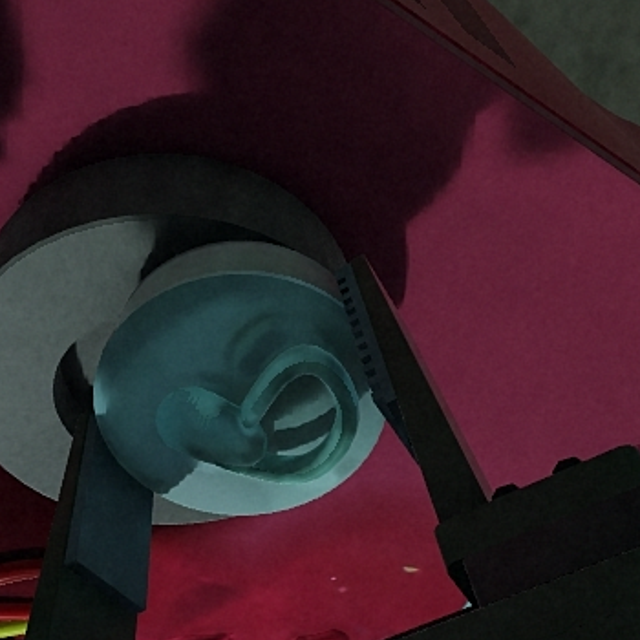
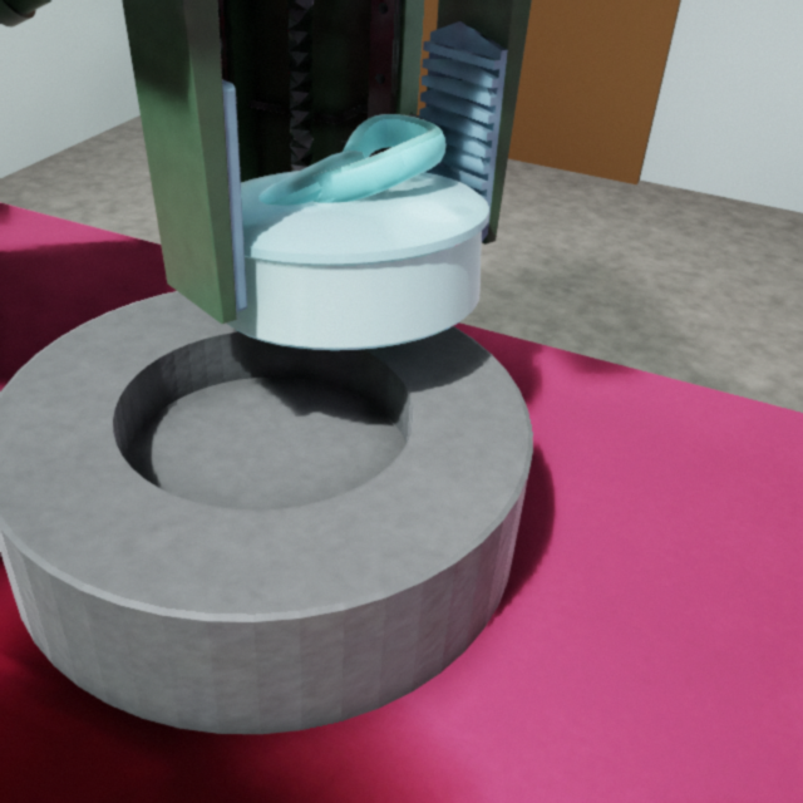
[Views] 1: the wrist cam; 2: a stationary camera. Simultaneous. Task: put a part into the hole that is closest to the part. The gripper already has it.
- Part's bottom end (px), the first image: (241, 357)
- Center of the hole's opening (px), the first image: (170, 400)
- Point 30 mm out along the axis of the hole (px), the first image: (167, 480)
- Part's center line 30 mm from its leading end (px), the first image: (241, 429)
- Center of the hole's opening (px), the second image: (266, 407)
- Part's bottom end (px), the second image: (348, 296)
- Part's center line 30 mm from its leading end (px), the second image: (342, 172)
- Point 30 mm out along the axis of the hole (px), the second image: (261, 290)
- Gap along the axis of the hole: 0.0132 m
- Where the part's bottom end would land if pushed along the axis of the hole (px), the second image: (347, 342)
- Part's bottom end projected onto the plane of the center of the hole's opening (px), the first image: (238, 326)
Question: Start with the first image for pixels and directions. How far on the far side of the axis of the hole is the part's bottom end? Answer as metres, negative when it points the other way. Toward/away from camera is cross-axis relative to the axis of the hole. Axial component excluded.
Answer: -0.0269
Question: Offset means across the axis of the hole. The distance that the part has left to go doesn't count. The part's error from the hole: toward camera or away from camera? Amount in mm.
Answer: Toward camera, 26.9 mm.
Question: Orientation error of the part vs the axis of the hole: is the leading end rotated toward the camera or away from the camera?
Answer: Away
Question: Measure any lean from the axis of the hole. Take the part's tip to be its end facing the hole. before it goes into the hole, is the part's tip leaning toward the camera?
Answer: no
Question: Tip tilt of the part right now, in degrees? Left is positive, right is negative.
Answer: -3°
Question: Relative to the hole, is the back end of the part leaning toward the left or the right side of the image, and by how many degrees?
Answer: Toward the left side, 3 degrees
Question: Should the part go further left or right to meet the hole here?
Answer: left
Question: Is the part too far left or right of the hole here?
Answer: right
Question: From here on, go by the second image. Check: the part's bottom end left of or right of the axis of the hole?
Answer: Right
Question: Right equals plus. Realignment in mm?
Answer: -19.0 mm
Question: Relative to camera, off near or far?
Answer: Far
